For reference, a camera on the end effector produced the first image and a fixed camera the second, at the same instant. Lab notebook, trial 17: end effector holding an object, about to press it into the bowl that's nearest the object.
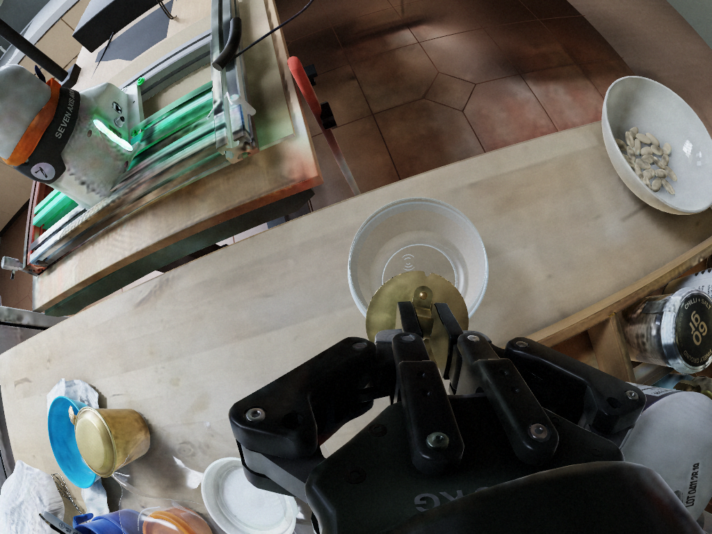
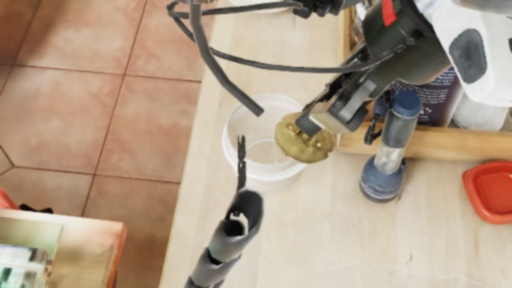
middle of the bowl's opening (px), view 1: (417,262)
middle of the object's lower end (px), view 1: (417,322)
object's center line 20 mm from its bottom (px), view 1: (419,326)
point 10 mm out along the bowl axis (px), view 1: (416,258)
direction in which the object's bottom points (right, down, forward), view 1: [0.11, 0.06, 0.99]
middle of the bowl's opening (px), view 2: (269,128)
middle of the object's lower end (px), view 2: (304,137)
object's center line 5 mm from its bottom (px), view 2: (305,134)
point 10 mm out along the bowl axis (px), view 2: (269,122)
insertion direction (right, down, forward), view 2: [0.00, 0.54, 0.84]
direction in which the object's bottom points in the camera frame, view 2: [-0.16, 0.55, 0.82]
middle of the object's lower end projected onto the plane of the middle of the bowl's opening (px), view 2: (304,141)
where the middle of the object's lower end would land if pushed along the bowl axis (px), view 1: (417,322)
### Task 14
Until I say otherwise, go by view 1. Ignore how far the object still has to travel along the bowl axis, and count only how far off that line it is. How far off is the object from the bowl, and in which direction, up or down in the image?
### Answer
37 mm down
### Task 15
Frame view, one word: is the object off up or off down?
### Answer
down
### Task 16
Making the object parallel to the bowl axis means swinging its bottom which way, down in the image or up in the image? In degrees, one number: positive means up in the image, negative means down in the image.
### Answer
-9
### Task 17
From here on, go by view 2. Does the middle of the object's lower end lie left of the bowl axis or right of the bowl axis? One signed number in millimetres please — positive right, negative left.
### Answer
35
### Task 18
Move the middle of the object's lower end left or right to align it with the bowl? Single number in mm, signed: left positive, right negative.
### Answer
35
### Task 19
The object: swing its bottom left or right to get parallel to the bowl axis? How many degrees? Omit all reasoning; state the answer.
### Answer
10° right
